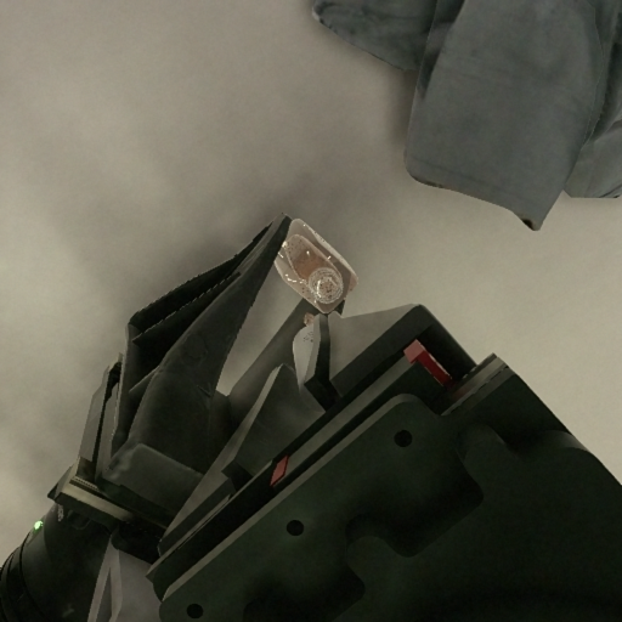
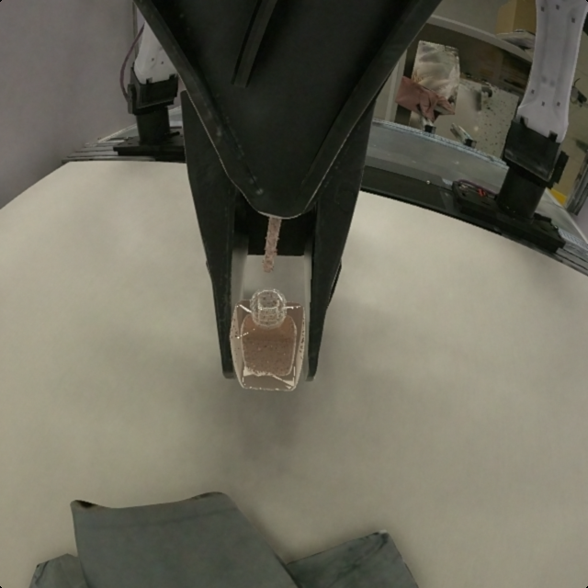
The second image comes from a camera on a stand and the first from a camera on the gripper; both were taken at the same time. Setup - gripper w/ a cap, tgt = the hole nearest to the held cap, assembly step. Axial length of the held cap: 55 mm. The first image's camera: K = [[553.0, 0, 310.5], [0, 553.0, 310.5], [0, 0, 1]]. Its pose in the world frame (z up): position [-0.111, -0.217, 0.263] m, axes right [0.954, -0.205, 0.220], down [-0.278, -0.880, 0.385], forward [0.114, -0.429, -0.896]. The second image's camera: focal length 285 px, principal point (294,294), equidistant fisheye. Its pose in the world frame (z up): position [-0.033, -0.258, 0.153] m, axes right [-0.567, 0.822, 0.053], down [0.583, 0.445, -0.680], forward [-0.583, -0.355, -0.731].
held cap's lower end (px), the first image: (308,316)
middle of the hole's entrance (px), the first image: (328,289)
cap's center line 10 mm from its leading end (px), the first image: (310,326)
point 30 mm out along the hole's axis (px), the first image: (352,323)
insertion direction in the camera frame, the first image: [-0.22, -0.39, 0.90]
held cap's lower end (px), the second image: (267,271)
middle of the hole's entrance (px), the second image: (268,298)
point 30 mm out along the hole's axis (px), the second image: (267,217)
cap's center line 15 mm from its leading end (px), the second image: (273,234)
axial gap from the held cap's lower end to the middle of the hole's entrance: 1.0 mm
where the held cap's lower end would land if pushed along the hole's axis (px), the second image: (267,273)
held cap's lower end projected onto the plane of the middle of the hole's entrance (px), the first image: (307,315)
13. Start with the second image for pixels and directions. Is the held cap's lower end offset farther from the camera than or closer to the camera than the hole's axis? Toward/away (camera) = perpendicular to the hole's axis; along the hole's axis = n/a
farther
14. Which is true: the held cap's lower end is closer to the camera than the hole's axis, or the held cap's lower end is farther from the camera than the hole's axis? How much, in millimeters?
11.9 mm farther
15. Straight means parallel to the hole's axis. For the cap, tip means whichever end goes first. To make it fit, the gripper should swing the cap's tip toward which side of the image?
Right
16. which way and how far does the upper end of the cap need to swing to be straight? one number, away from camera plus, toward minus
-3°
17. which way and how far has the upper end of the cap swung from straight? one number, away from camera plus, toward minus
+3°
